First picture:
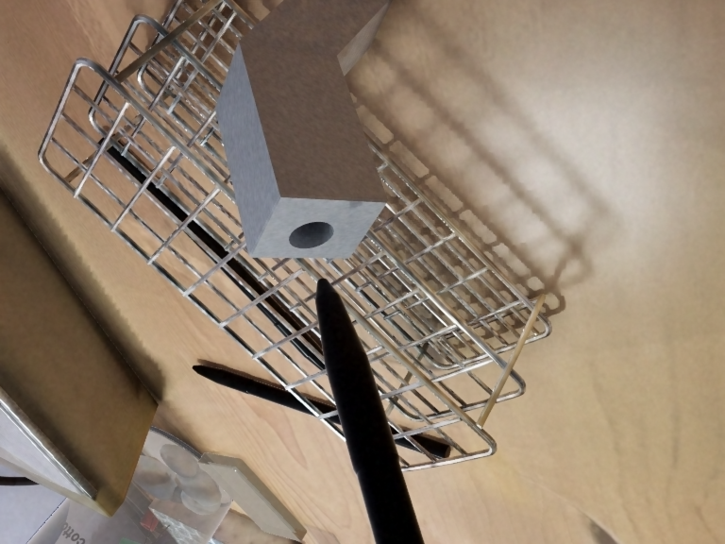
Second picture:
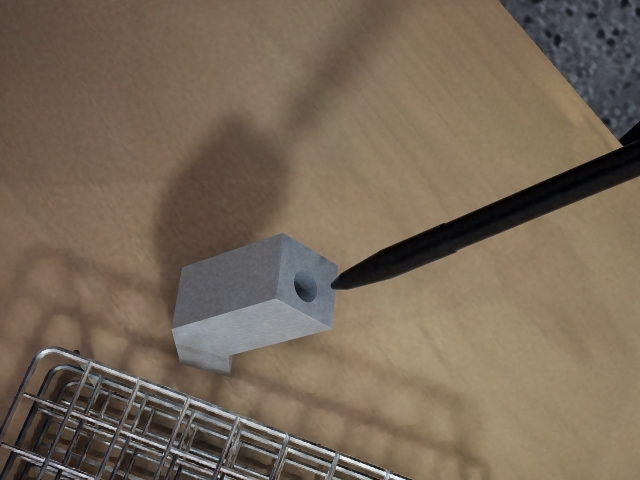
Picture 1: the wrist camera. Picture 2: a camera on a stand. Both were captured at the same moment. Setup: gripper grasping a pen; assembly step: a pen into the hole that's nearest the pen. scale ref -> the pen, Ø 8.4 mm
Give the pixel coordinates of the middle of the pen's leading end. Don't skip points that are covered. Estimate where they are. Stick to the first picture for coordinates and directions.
[321, 280]
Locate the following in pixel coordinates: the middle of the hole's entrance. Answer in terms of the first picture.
[311, 235]
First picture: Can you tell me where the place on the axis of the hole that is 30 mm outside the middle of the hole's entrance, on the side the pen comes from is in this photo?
[347, 363]
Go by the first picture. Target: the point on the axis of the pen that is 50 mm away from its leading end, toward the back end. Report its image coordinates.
[390, 515]
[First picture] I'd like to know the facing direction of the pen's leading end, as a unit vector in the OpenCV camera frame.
[-0.26, -0.79, 0.56]
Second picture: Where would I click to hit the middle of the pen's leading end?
[332, 286]
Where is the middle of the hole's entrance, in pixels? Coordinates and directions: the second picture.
[305, 285]
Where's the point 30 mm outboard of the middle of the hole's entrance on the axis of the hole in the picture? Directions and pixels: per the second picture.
[388, 261]
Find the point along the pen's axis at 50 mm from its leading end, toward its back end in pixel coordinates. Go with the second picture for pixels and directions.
[478, 226]
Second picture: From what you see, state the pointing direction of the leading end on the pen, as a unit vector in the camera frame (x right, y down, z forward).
[-0.72, 0.33, 0.61]
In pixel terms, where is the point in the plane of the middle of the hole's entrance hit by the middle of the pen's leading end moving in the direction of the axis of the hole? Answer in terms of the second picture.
[306, 293]
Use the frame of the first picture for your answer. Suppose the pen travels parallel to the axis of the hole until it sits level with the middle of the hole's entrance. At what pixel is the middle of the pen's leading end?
[311, 241]
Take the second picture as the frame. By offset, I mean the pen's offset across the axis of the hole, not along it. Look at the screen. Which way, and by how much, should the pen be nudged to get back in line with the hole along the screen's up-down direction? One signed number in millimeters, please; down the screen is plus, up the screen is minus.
-2.3 mm
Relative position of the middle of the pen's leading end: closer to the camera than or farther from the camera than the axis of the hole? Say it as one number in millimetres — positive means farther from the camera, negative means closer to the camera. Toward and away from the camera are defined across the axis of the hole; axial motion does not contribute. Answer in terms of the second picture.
-0.6
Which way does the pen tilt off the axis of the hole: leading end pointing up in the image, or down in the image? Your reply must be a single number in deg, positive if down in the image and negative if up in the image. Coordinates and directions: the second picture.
5
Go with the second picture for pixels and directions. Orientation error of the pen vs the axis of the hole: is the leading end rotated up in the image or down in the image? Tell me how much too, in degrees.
Down, 5°
